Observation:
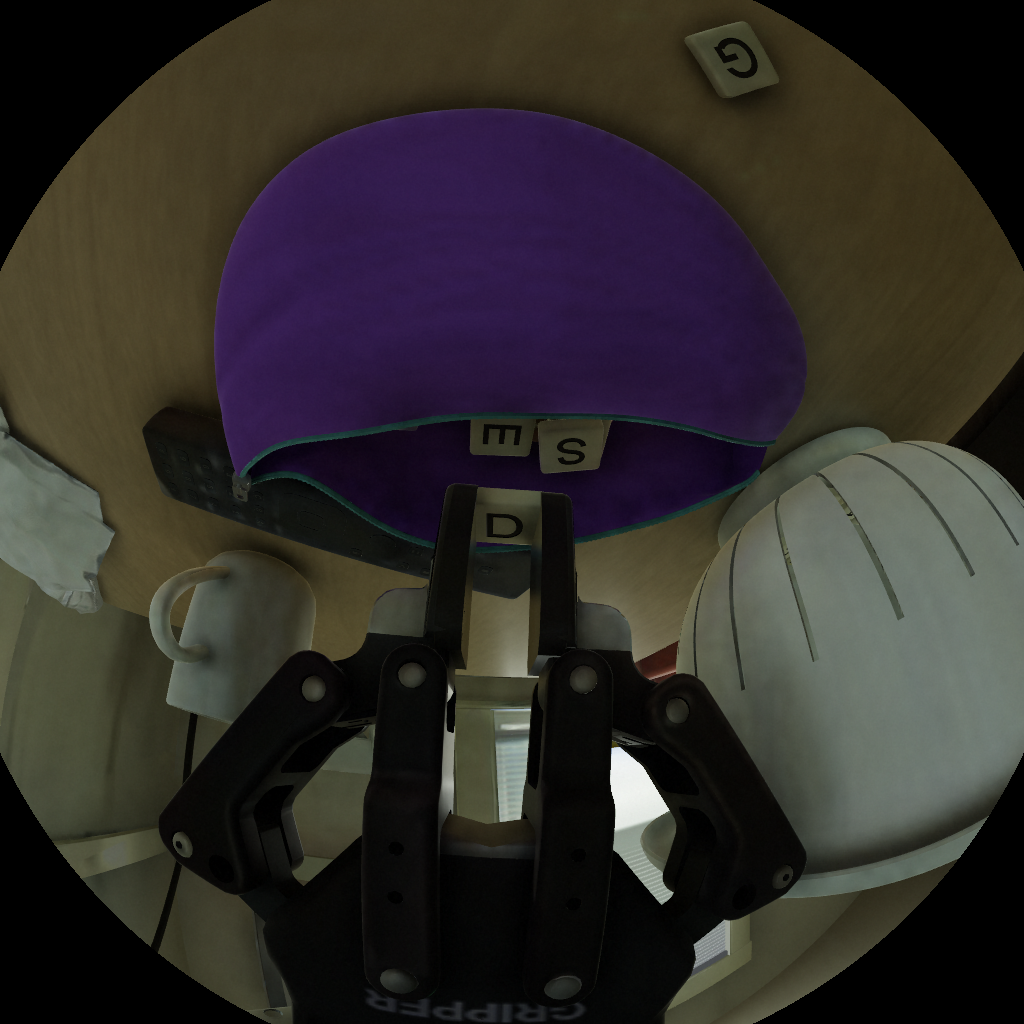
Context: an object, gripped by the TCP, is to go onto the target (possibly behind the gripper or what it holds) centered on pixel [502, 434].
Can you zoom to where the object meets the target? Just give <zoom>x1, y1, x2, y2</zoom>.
<zoom>400, 350, 610, 560</zoom>
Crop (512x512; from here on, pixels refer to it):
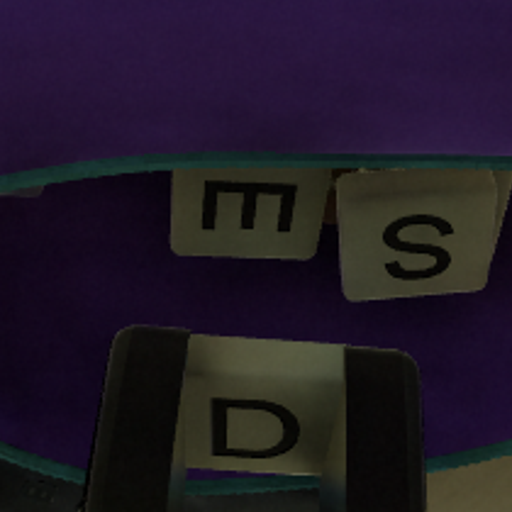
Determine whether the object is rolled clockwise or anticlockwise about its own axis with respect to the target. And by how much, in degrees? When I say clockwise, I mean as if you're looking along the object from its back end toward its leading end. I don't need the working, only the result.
2° anticlockwise
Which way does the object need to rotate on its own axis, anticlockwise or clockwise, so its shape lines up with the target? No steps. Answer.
Clockwise
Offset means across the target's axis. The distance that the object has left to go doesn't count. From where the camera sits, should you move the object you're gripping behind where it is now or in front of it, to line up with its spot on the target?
In front
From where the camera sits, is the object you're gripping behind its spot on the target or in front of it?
Behind
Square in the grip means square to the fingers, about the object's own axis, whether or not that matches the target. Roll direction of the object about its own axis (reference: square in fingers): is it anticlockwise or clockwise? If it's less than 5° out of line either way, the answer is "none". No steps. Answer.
none
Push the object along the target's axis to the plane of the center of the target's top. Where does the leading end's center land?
(251, 216)
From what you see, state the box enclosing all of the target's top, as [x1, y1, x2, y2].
[169, 142, 337, 263]
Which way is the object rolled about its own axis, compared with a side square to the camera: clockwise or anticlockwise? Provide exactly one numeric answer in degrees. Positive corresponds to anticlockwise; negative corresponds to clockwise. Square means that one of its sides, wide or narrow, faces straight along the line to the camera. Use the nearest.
-1
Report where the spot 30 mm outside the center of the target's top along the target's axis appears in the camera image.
(257, 409)
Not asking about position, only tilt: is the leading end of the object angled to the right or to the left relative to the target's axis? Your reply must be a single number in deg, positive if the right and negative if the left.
+5
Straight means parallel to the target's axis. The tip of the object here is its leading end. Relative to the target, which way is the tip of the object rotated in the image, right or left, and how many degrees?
Right, 5 degrees
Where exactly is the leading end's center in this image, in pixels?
(258, 391)
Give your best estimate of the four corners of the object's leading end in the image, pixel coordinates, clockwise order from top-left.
(166, 329), (360, 342), (338, 444), (171, 433)
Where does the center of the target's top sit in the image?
(249, 206)
